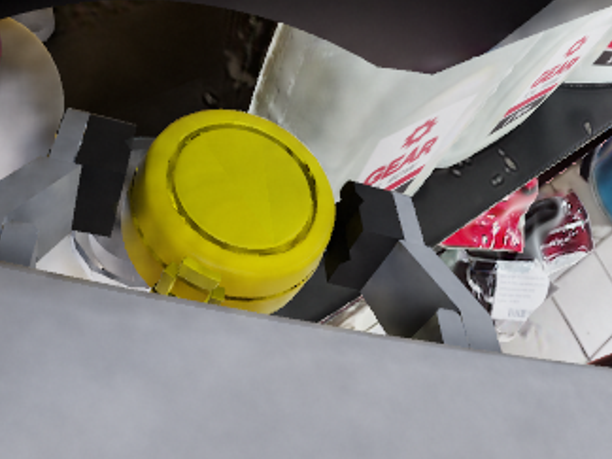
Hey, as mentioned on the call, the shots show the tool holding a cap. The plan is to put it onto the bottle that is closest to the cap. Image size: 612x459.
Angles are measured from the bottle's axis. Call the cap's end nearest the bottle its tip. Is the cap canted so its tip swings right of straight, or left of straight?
Left
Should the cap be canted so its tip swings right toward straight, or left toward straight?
Right
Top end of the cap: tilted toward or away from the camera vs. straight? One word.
away
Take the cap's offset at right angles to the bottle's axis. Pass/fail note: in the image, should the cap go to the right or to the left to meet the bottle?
To the left
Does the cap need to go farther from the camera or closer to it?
Farther from the camera, by 10 mm.
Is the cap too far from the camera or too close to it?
Too close to the camera, by 10 mm.
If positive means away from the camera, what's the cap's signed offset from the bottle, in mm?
-10 mm
